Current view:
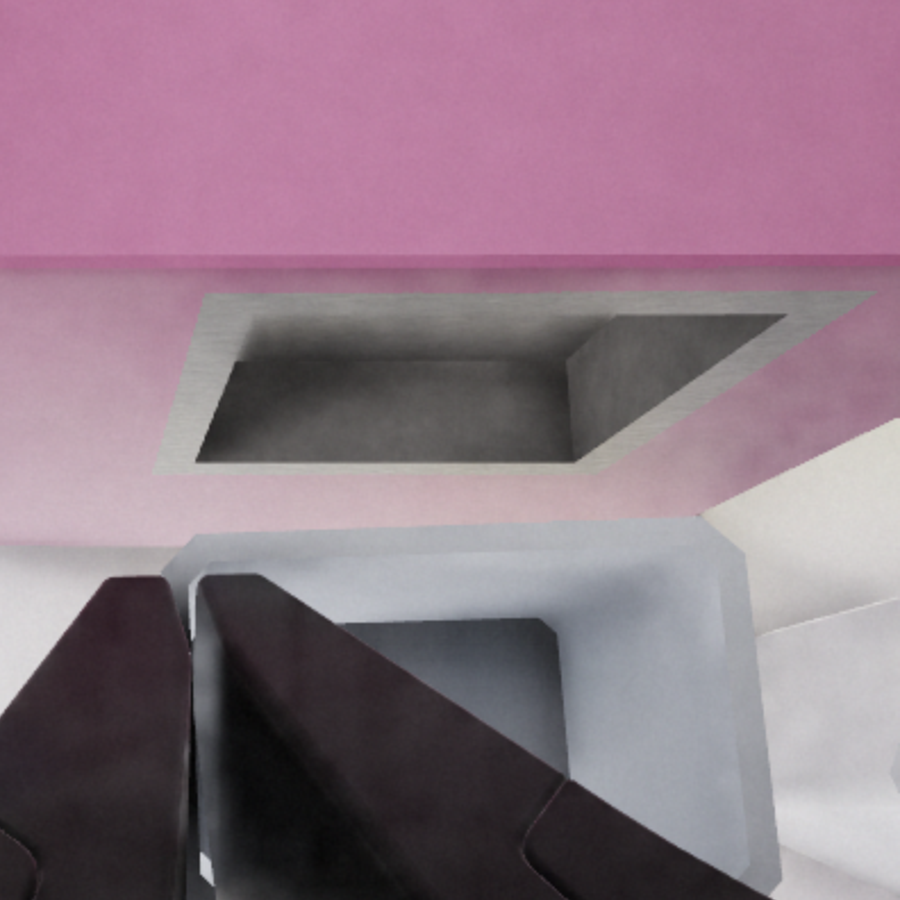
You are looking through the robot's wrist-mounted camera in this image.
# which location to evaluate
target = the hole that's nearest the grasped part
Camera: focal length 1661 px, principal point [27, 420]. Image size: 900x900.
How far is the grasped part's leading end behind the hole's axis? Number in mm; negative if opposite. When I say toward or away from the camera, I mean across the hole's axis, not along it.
-8.9

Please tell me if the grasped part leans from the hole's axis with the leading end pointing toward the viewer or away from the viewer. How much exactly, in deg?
Toward, 2 degrees

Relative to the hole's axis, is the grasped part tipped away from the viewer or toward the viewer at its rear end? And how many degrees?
Away, 2 degrees

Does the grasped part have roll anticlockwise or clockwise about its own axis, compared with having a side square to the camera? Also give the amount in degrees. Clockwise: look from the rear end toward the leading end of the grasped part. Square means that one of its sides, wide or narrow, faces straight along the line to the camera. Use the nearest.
Clockwise, 8 degrees

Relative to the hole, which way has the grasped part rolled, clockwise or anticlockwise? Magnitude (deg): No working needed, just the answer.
Anticlockwise, 5 degrees

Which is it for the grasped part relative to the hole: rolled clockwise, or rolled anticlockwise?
Anticlockwise

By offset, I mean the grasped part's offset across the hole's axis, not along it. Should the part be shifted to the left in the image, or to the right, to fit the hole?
It should be shifted to the right.

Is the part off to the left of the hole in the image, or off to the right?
It's off to the left.

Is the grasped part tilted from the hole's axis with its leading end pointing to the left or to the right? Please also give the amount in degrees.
Left, 1 degree

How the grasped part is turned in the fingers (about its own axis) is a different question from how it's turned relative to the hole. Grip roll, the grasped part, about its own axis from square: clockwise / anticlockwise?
Anticlockwise

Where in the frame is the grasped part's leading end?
[398, 572]

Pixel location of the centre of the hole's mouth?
[440, 401]

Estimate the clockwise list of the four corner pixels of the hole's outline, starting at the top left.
[253, 314], [788, 314], [574, 463], [194, 463]

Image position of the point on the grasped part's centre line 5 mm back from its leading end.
[403, 637]

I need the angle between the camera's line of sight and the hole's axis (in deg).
76 degrees

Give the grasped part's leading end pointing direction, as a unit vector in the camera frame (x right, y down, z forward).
[-0.02, -0.98, 0.22]

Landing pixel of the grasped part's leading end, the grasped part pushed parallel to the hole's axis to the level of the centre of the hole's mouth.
[388, 377]

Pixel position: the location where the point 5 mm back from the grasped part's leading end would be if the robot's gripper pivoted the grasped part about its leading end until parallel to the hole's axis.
[401, 636]

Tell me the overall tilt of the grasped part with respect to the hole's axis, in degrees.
2 degrees
